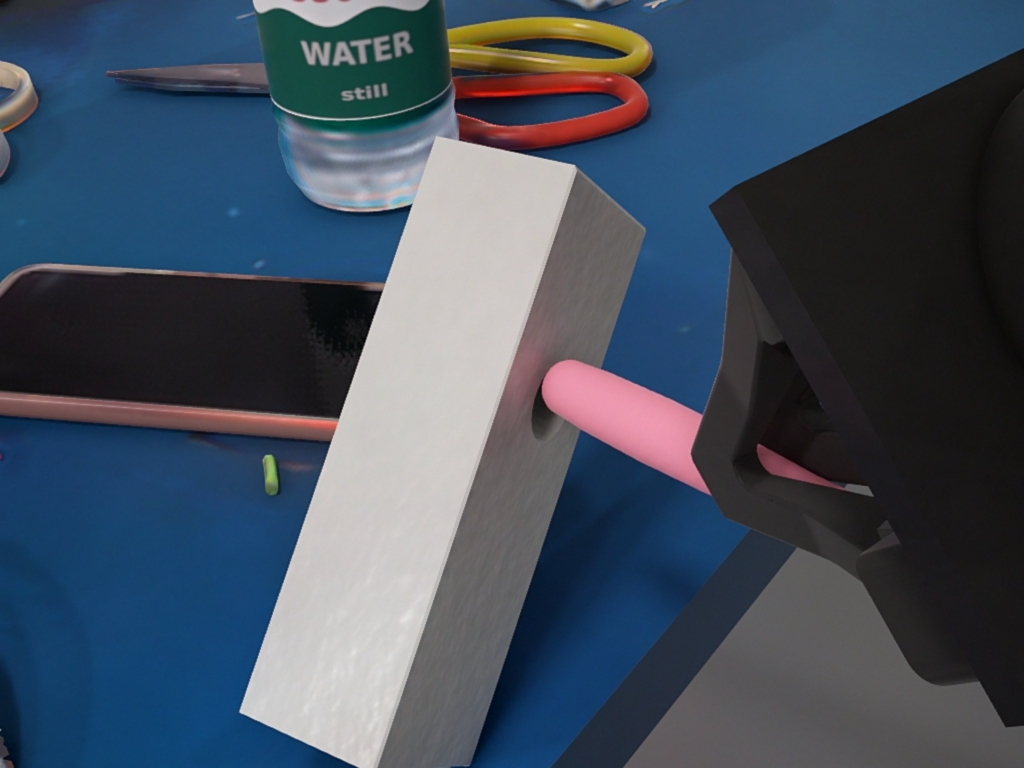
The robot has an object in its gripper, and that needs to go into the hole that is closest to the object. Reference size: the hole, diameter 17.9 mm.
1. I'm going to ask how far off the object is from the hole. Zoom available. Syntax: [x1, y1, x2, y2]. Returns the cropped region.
[400, 160, 750, 510]
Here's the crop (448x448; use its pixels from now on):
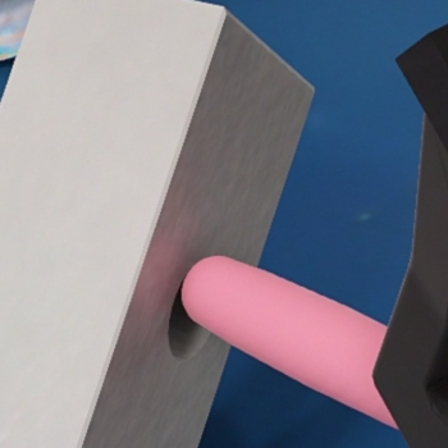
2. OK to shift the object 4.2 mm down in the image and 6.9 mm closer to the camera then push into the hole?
No. That move goes the wrong way. Swing the object's tail end 7° up in the image and 21° farther from the camera, pivoting on its leading end. Shift the object 4.2 mm down in the image and 6.9 mm farther from the camera. Then push it straight in.
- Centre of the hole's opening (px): (195, 310)
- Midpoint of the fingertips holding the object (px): (431, 383)
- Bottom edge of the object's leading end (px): (193, 320)
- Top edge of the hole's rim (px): (210, 258)
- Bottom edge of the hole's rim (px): (180, 361)
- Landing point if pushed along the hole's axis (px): (185, 281)
